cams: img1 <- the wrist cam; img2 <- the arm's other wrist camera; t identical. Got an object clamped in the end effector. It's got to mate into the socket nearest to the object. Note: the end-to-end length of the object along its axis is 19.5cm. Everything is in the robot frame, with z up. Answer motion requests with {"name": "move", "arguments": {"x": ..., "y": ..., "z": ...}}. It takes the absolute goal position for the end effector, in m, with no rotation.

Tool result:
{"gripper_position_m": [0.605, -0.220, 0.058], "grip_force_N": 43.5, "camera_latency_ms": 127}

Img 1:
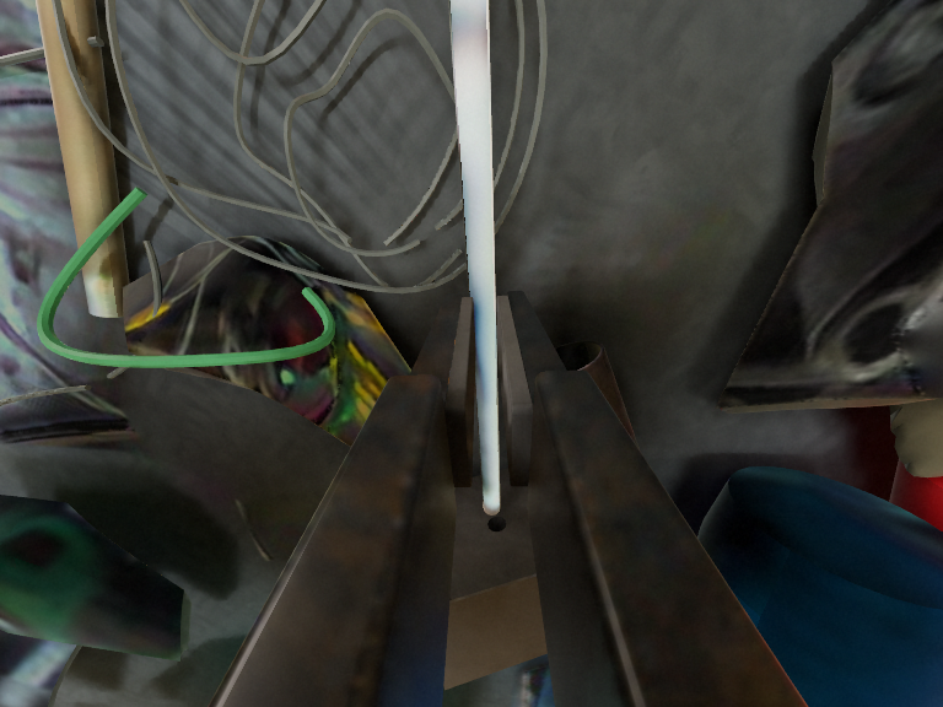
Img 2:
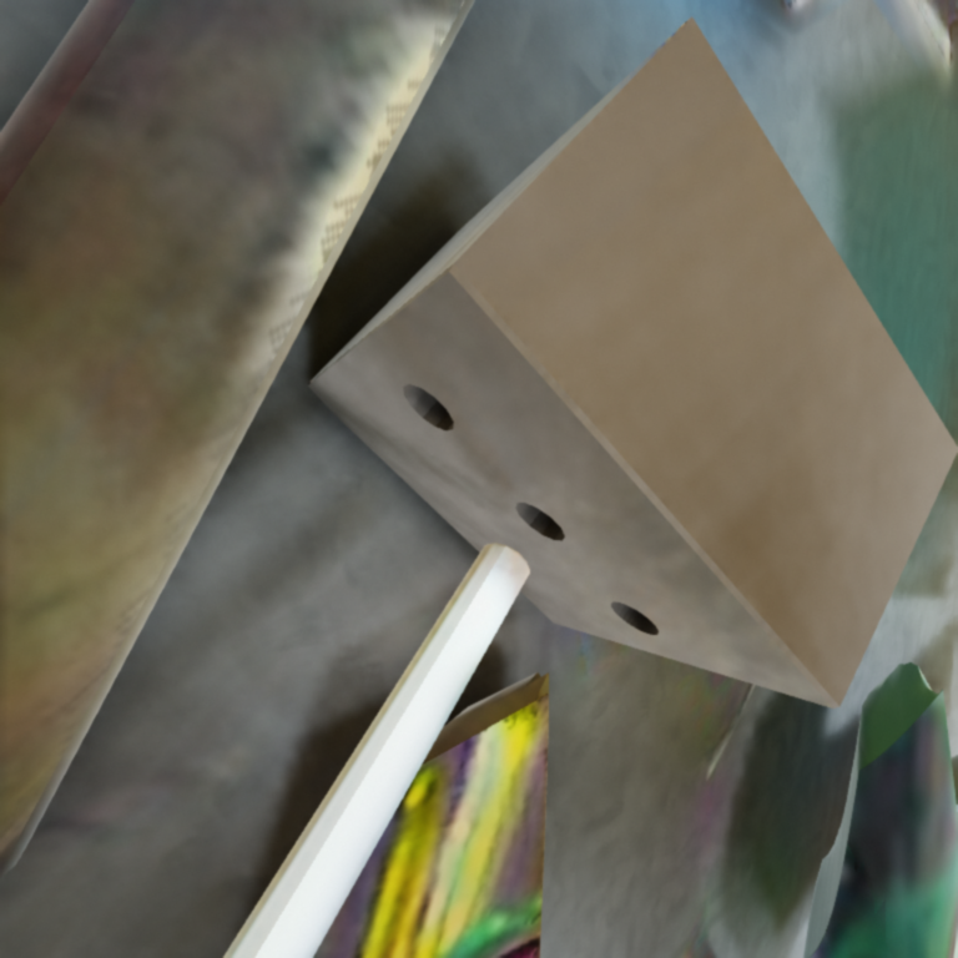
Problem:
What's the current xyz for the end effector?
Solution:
[0.605, -0.220, 0.058]
